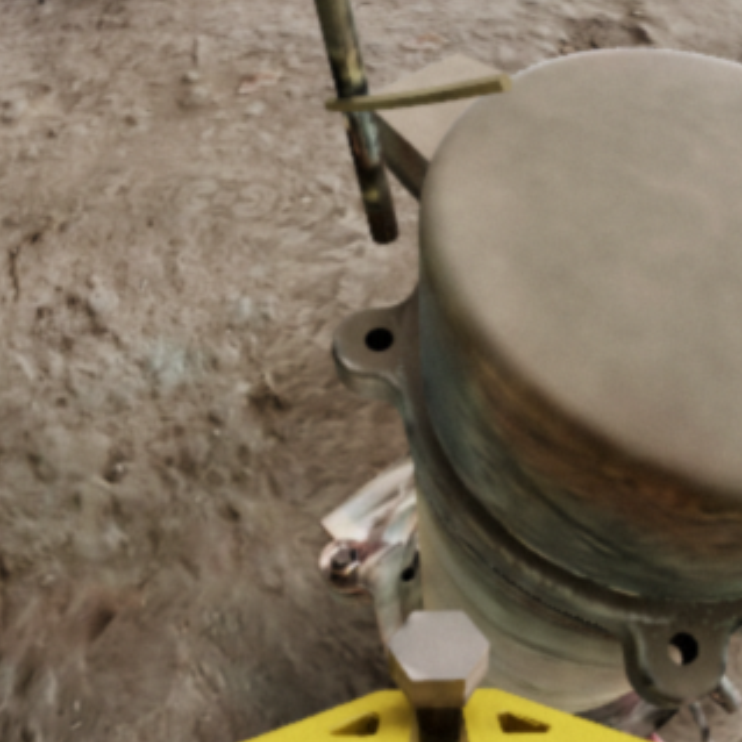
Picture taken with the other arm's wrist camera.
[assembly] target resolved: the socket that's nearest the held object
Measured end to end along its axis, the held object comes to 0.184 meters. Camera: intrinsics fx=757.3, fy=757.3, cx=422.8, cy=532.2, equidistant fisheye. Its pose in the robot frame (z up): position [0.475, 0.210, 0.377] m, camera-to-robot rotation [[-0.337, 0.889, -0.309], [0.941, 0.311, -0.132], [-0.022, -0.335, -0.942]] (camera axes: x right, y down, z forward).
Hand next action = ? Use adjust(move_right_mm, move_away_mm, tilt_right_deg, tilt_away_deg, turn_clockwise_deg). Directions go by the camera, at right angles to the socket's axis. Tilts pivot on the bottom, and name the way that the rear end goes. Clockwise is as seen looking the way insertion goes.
adjust(-3.5, -6.1, 5, -11, 0)
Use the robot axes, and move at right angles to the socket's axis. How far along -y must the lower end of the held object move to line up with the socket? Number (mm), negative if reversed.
0.4
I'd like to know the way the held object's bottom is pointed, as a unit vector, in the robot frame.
[0.13, 0.17, -0.98]
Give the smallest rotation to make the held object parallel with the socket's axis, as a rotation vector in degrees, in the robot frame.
[-10, 8, 0]
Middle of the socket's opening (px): [379, 339]
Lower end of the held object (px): [385, 237]
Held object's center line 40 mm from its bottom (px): [341, 39]
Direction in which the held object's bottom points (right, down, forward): [0.13, 0.50, 0.86]
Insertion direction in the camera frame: [0.02, 0.34, 0.94]
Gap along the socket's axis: 24.2 mm
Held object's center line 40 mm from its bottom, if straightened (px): [369, 59]
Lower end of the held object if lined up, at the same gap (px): [369, 264]
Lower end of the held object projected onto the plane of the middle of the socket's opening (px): [393, 314]
